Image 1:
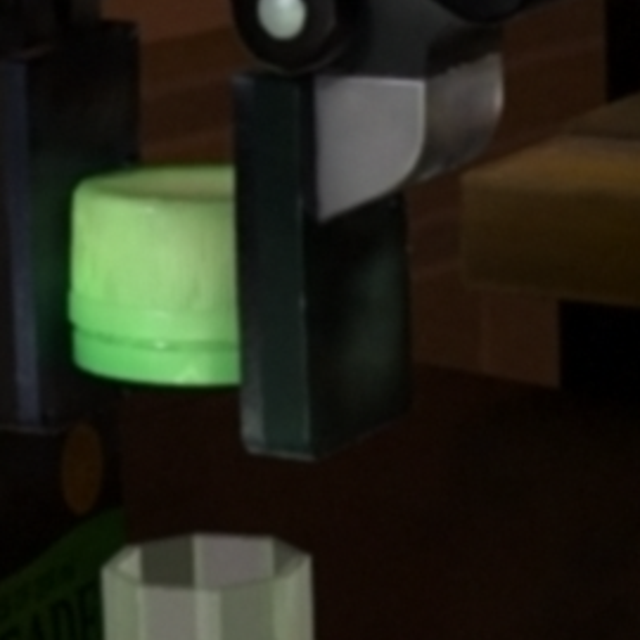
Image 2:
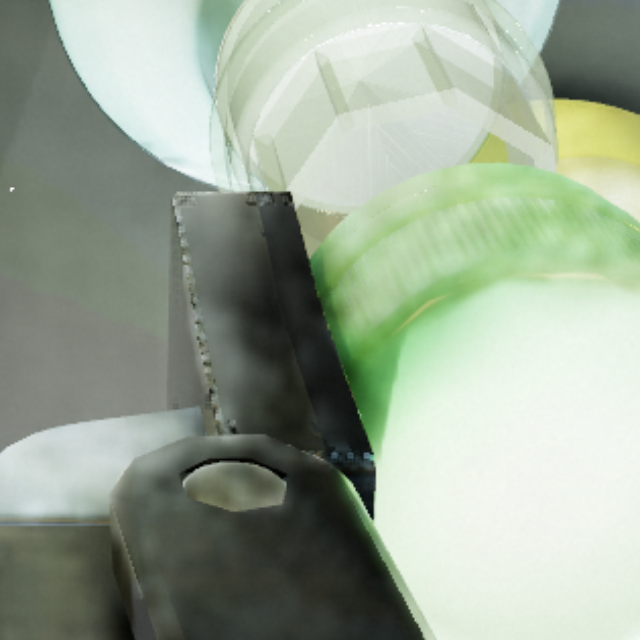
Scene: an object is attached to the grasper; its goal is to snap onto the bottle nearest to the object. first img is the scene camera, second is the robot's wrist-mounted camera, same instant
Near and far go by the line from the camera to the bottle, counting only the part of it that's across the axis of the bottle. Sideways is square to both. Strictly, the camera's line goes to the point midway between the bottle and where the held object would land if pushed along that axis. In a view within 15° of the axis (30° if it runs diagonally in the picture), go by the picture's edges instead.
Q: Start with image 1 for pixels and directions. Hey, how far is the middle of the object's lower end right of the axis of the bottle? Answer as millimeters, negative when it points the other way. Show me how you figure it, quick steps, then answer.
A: Leading end at (200, 360), bottle at (206, 561)
Gap along the axis ≈ 20.7 mm
Pushed straight on, it lands at (208, 561)
Its miss has a component of 2.0 px right
Scale that way ≈ 10.01 px/mm
Offset = 2.0 / 10.01 = 0.2 mm
=> 0.2

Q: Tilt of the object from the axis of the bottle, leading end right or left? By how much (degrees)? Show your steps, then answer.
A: Leading end at (200, 360)
10 mm back along its center line: (201, 260)
If it were straight, that would be at (196, 262)
The difference has a component of 5.0 px right
At about 10.19 px/mm, that's 5.0 / 10.19 = 0.5 mm
Its tail end leans asin(0.5 / 10) = 3° that way, so its leading end points left
=> Left, 3 degrees

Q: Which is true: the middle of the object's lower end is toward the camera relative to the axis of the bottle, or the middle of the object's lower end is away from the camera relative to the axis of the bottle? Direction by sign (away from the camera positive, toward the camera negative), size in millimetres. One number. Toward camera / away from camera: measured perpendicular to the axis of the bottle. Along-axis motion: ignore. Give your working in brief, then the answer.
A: Image 1: leading end at (200, 360), bottle at (206, 561)
Image 2: leading end at (479, 357), bottle at (423, 230)
Let g be the gap along the axis, d the offset away from image 1's camera, and s the offset to the right in image 1
s ≈ 0.2 mm
In image 1 it looks 19.9 mm out along the axis: 0.96 g + 0.29 d = 19.9
In image 2 it looks 8.4 mm out along the axis: 0.41 g - 0.9 d - 0.13 s = 8.4
Solving: g = 20.7 mm, d = 0.1 mm
=> 0.1

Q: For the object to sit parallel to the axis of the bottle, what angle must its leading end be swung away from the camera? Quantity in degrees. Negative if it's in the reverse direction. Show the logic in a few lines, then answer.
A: If it were straight, the object would be seen about 76° from end-on
It's seen about 79° from end-on
Its tail end leans 79 - 76 = 3° away from the camera, so its leading end points toward the camera
=> 3

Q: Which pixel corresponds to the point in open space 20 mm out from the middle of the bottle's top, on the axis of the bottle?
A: (198, 368)

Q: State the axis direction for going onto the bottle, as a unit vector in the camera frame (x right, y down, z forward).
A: [0.06, 0.95, 0.29]

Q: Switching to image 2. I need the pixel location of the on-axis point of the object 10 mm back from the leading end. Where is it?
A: (513, 419)

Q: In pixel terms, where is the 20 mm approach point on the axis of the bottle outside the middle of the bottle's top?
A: (474, 355)

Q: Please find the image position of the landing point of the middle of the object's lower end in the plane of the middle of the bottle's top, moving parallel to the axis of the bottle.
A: (424, 228)

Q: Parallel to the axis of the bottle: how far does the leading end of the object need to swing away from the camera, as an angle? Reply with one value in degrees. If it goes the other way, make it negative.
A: -3

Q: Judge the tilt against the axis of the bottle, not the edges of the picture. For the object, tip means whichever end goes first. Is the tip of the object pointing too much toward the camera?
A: No
